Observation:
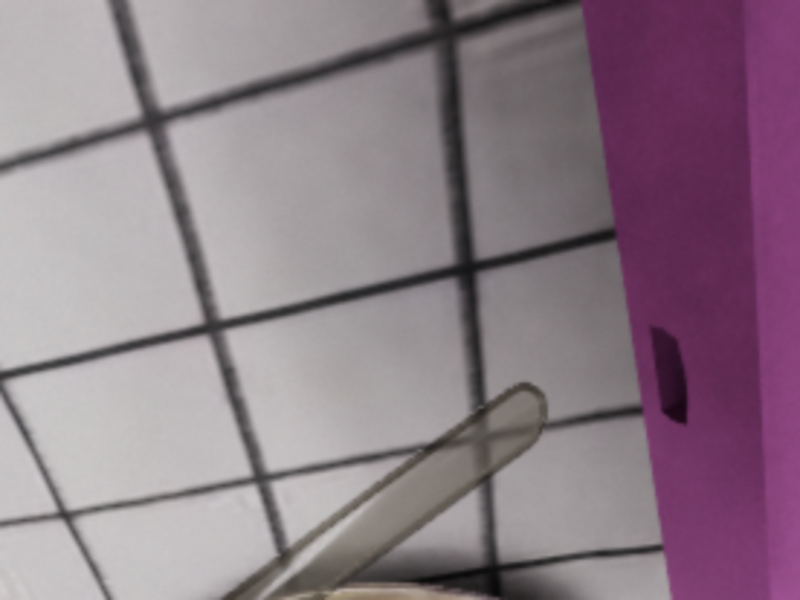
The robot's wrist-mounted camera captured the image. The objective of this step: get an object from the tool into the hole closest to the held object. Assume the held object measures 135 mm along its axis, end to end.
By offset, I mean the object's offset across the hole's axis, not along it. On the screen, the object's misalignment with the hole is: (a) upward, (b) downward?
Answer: (a) upward
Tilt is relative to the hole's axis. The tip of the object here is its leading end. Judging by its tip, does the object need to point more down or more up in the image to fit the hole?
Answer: down
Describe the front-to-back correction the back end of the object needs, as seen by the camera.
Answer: Leaning away from the camera
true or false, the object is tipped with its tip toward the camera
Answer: false
